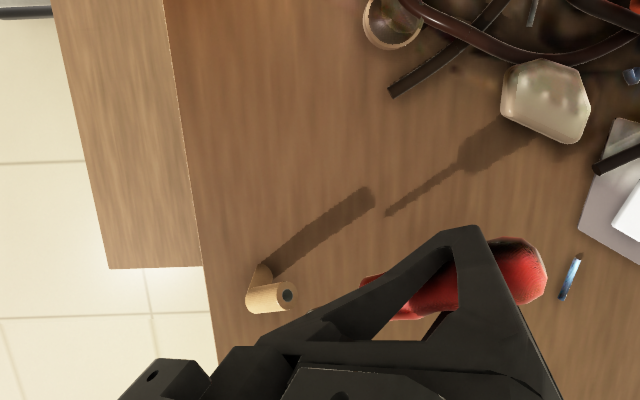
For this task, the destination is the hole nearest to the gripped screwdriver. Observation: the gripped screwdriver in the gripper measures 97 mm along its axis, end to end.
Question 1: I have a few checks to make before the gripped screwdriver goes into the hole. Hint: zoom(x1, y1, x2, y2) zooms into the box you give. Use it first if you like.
zoom(260, 270, 360, 370)
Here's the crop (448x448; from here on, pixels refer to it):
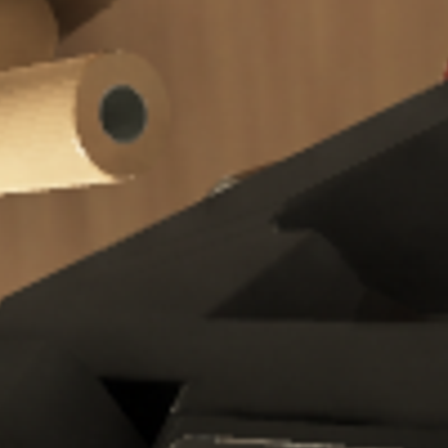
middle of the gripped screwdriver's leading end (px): (206, 204)
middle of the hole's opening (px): (123, 114)
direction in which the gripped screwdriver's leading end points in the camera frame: [-0.76, 0.34, 0.56]
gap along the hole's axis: 0.8 mm
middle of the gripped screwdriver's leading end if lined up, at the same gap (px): (128, 113)
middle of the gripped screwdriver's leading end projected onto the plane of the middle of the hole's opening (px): (201, 205)

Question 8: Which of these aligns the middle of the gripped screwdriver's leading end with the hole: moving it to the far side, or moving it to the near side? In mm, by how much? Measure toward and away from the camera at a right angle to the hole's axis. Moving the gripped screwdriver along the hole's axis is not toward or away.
near side, 9.0 mm

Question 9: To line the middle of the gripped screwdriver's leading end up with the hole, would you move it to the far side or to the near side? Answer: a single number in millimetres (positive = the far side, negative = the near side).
-9.0

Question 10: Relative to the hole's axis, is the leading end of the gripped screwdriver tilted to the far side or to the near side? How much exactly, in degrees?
Can't tell exactly from this view: somewhere between 32° to the near side and 1° to the far side. A closer look or another angle would help.

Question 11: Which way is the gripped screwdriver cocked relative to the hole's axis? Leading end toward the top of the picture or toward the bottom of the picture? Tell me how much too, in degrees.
Hard to tell from this view: probably between 4° up and 29° down. A closer look or another angle would help.
